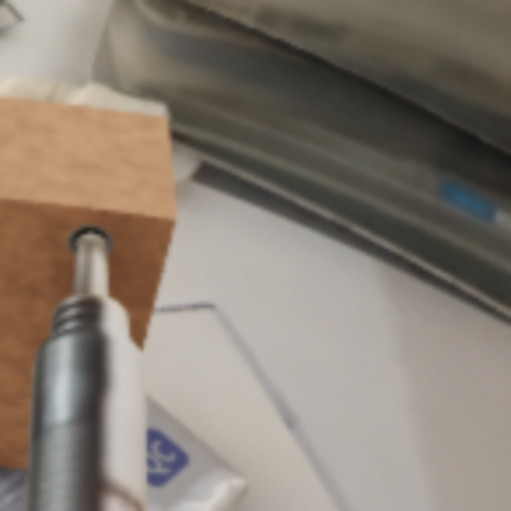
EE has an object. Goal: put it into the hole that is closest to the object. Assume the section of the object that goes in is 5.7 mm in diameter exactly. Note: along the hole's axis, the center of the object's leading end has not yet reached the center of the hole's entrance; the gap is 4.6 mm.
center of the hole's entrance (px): x=90, y=243
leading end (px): x=91, y=244
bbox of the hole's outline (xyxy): [70, 227, 109, 257]
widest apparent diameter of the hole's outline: 39 px
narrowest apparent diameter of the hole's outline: 30 px
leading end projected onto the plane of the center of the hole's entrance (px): x=91, y=228
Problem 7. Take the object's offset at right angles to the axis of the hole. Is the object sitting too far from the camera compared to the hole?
No
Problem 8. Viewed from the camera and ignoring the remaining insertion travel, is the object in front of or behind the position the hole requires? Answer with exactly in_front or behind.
in_front
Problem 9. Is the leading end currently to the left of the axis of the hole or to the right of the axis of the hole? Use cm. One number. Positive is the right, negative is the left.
+0.02
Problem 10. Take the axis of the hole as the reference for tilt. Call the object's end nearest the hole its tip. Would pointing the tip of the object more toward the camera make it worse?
Yes
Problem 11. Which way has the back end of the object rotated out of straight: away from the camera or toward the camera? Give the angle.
Away from the camera, 6°
